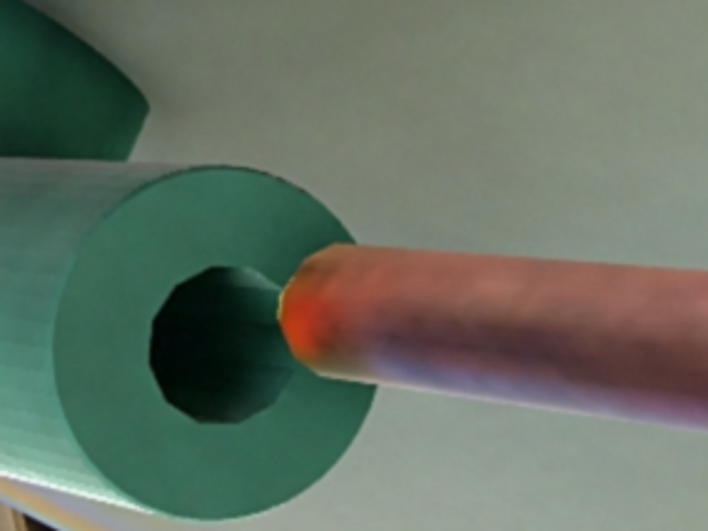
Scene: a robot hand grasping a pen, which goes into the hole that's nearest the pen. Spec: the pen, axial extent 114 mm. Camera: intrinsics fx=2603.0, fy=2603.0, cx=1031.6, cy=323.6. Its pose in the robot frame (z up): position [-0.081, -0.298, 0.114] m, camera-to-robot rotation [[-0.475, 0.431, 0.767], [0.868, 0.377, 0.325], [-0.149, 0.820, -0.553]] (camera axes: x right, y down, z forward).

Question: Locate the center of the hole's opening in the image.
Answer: (225, 345)
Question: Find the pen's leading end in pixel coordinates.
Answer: (316, 308)
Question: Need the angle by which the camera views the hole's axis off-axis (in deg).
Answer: 26.6°
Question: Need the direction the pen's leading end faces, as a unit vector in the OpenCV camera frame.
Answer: [-0.70, -0.06, 0.71]
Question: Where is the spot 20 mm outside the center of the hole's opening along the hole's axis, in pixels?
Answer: (385, 368)
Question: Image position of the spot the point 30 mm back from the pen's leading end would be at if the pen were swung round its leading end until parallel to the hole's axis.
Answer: (582, 339)
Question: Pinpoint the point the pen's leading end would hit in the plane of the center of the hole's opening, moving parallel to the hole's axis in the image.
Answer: (285, 304)
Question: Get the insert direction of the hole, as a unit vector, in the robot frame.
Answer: [0.86, -0.38, -0.35]
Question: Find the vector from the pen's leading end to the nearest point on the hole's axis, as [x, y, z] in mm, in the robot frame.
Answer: [0.5, -2.5, 4.0]
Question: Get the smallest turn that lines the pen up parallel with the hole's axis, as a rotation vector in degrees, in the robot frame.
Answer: [1, 0, 1]
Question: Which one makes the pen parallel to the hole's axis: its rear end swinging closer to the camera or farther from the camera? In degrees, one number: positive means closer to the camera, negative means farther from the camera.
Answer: 1.1
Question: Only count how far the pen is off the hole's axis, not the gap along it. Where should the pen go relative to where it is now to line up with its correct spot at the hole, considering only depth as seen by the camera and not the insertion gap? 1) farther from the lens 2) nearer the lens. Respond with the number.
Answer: 2
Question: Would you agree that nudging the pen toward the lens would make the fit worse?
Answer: No
